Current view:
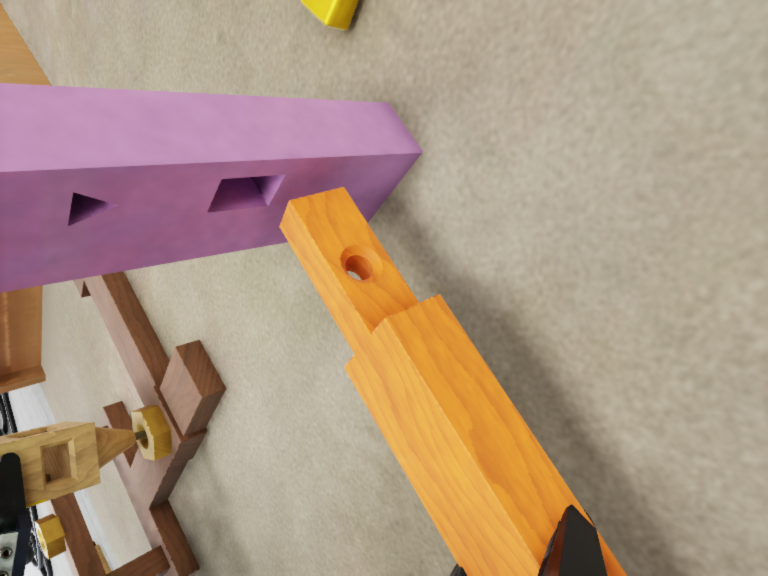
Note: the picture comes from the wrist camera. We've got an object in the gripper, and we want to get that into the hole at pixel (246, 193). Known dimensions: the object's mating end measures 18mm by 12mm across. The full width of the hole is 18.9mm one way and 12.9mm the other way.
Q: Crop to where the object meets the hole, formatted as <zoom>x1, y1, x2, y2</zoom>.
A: <zoom>130, 90, 420, 380</zoom>
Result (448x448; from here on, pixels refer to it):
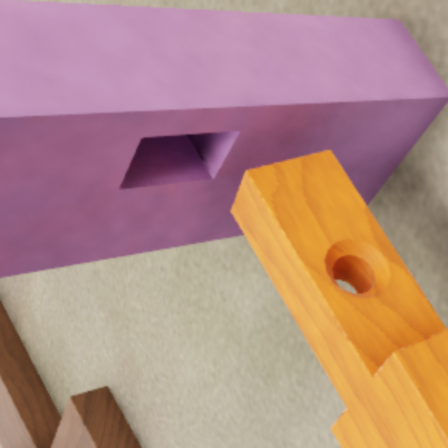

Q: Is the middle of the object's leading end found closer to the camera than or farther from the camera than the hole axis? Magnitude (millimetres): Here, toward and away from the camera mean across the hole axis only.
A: Farther, 10.4 mm

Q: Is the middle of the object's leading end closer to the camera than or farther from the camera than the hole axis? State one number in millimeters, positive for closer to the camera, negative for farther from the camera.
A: -10.4

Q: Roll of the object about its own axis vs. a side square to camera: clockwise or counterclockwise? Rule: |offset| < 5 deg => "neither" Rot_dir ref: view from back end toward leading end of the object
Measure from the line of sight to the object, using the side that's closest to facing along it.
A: Clockwise

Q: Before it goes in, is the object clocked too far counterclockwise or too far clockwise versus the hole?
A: counterclockwise

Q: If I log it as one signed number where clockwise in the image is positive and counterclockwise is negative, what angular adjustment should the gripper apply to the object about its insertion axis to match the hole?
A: 10°
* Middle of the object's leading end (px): (280, 179)
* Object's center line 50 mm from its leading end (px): (425, 413)
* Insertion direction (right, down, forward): [-0.51, -0.82, 0.28]
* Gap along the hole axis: 7.1 mm
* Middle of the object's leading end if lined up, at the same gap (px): (199, 192)
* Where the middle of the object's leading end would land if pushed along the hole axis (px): (262, 149)
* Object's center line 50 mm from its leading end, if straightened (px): (422, 414)
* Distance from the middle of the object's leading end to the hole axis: 16.9 mm
